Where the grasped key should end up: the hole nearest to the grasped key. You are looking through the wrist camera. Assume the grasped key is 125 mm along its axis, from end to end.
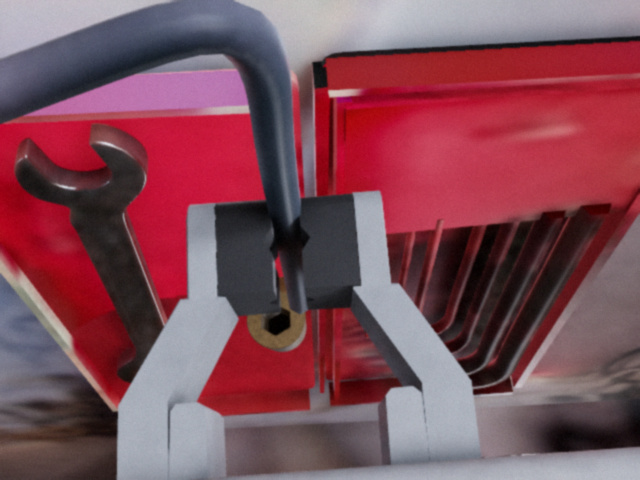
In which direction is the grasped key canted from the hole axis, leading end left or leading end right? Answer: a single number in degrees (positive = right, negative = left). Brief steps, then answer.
Leading end at [300, 302]
50 mm back along its center line: [288, 238]
If it were straight, that would be at [295, 280]
The difference has a component of 6.8 px left
At about 5.21 px/mm, that's 6.8 / 5.21 = 1.3 mm
Its rear end leans asin(1.3 / 50) = 1° that way, so its leading end points right
Answer: 1
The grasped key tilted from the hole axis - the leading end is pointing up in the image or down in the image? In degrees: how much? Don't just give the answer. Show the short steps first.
Leading end at [300, 302]
50 mm back along its center line: [288, 238]
If it were straight, that would be at [295, 280]
The difference has a component of 43.1 px up in the image
At about 5.16 px/mm, that's 43.1 / 5.16 = 8.4 mm
Its rear end leans asin(8.4 / 50) = 10° that way, so its leading end points down in the image
Answer: down, 10°
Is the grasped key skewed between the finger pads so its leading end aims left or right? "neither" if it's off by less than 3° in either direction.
neither
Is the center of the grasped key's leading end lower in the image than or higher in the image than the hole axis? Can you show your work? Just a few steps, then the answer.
Leading end at [300, 302], hole at [275, 319]
Gap along the axis ≈ 30.8 mm
Pushed straight in, it lands at [302, 311]
Its miss has a component of 8.1 px up in the image
Scale that way ≈ 3.36 px/mm
Offset = 8.1 / 3.36 = 2.4 mm
Answer: higher
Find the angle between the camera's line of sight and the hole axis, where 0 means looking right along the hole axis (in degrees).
5°
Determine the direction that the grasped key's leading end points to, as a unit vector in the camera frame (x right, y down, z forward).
[0.02, 0.33, 0.94]
